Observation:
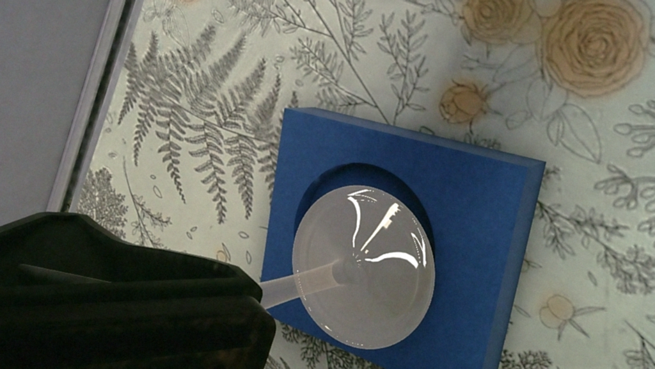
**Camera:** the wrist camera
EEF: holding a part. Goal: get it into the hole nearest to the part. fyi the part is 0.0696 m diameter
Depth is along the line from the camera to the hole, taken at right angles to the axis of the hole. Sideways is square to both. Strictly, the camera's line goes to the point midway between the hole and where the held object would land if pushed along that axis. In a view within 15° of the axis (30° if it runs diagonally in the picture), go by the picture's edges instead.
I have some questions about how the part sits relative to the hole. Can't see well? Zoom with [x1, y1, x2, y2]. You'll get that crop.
[210, 19, 560, 369]
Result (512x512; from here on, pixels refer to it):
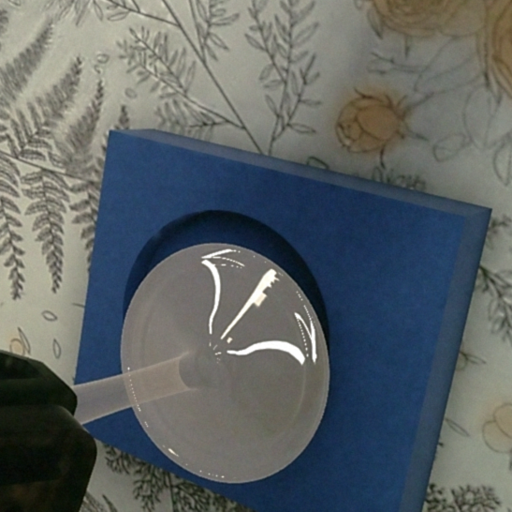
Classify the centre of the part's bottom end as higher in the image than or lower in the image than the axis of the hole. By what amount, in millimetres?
lower, 9.2 mm
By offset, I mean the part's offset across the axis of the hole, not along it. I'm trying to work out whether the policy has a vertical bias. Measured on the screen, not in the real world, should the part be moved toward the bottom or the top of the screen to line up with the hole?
Top
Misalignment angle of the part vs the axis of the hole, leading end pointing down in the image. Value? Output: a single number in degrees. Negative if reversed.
3
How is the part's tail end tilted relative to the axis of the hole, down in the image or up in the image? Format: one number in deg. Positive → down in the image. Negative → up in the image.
-3
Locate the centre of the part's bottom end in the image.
(221, 362)
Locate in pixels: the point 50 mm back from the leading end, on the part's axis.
(119, 392)
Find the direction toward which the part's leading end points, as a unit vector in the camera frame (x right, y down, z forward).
[0.55, -0.05, 0.83]
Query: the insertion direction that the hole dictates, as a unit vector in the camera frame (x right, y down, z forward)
[0.55, -0.11, 0.83]
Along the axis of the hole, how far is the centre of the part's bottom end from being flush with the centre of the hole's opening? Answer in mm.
3.5 mm
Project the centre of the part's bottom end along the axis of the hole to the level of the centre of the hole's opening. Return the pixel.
(227, 359)
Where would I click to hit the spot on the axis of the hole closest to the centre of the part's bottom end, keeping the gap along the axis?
(213, 331)
